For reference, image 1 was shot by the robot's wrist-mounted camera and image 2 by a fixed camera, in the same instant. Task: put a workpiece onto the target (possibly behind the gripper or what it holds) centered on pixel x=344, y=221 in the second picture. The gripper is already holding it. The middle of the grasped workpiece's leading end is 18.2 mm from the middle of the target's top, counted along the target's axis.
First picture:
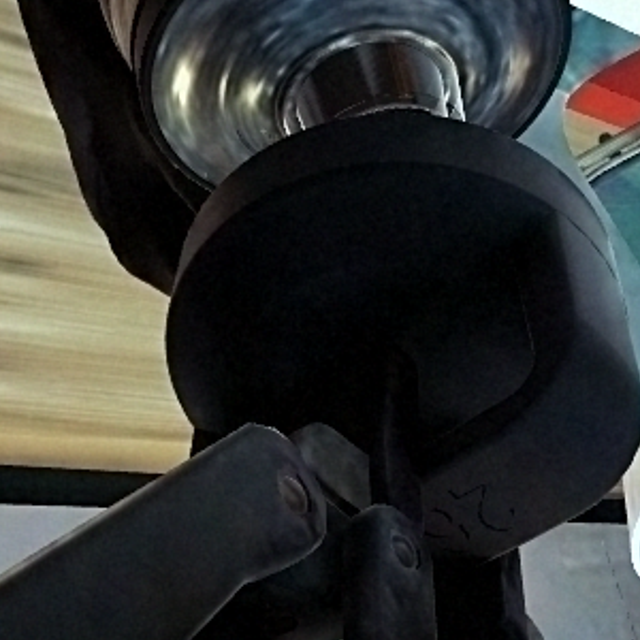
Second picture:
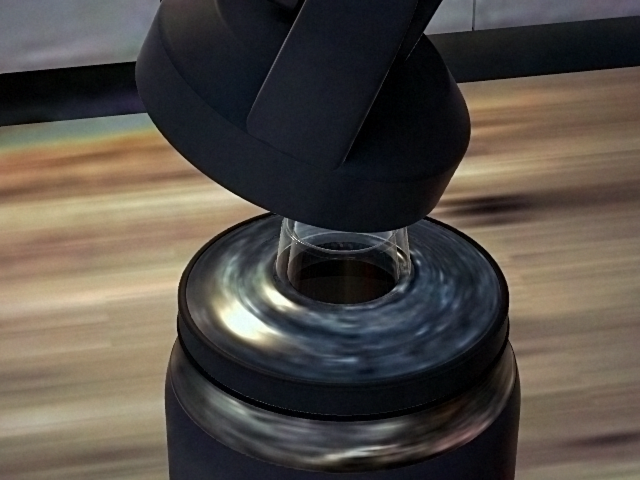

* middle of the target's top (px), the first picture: (387, 157)
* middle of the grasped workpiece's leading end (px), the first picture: (400, 306)
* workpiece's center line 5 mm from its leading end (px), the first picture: (400, 325)
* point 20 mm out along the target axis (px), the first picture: (415, 252)
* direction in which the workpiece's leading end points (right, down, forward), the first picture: [-0.05, -0.62, 0.78]
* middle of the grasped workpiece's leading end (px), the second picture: (292, 120)
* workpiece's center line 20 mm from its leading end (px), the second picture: (327, 50)
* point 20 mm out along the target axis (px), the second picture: (344, 144)
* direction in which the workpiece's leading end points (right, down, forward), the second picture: [-0.39, 0.73, 0.56]
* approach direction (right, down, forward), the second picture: [0.00, 0.84, 0.54]
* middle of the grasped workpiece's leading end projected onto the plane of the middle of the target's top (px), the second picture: (293, 189)
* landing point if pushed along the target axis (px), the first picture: (377, 224)

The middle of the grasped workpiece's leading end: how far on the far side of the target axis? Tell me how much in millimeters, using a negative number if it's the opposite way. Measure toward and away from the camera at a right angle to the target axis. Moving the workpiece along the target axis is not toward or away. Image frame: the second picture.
+14.0

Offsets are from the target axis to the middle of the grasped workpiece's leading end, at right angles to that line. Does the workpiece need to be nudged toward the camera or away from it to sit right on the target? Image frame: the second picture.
Toward it

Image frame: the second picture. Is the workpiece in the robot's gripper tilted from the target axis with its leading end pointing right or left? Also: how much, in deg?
left, 23°

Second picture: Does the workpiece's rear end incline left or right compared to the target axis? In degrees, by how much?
right, 23°

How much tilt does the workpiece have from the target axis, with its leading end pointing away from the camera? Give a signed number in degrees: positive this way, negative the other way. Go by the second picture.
+5

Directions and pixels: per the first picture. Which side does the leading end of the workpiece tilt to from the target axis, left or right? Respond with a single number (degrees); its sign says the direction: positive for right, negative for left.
+9

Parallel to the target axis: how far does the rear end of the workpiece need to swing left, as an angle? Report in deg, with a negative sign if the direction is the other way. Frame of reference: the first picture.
-9
